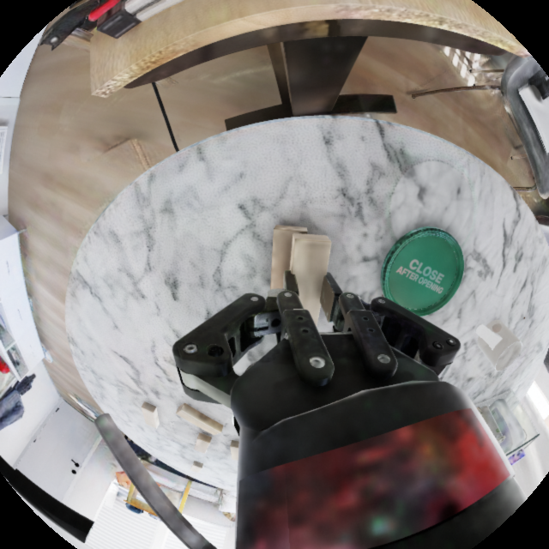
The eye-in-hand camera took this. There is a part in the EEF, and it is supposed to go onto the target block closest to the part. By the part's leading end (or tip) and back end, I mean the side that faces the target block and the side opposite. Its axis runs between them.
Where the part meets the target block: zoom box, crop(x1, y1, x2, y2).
crop(220, 170, 420, 370)
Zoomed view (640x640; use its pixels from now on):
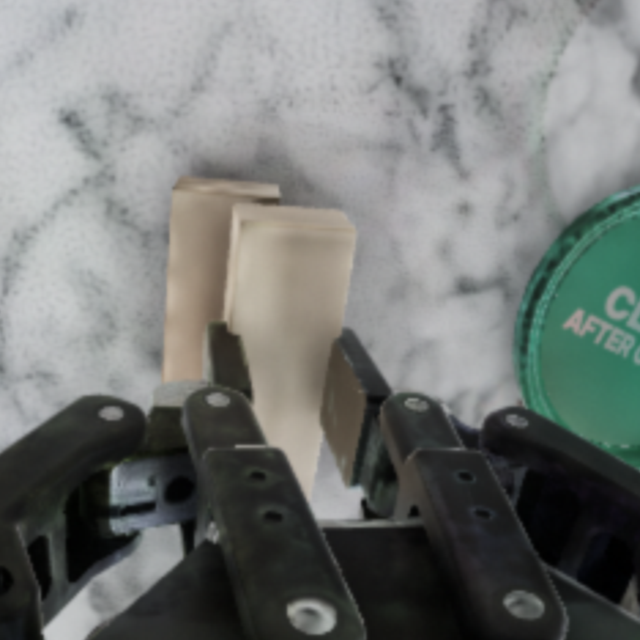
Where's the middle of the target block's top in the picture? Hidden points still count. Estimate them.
(214, 343)
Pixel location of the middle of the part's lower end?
(270, 356)
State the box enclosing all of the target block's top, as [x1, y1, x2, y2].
[156, 186, 282, 475]
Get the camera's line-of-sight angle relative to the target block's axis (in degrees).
25°
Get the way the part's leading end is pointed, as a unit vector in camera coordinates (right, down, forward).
[-0.02, -0.44, 0.90]
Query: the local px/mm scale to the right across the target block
4.1
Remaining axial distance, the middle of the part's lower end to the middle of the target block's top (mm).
2.6 mm
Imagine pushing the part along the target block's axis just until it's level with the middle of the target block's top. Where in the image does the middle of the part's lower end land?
(270, 351)
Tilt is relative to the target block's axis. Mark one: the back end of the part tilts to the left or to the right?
right
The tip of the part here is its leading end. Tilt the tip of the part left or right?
Right
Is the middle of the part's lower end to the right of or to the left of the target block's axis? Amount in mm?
Right, 13.9 mm
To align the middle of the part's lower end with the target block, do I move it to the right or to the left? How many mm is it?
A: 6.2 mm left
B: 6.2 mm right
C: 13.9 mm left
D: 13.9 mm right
C
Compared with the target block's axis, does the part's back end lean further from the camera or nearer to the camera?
Further
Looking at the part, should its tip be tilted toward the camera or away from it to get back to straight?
away
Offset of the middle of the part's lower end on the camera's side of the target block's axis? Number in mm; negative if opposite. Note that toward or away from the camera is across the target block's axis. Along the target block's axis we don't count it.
-1.3
